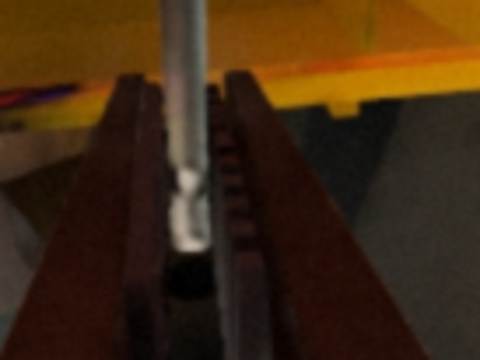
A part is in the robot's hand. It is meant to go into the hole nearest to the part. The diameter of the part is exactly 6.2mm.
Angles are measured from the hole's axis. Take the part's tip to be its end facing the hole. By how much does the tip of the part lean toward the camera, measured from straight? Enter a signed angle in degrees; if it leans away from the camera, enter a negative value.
11°
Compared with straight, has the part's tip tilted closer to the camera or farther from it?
Closer to the camera.
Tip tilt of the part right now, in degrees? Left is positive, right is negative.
+4°
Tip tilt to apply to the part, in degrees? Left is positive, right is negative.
-4°
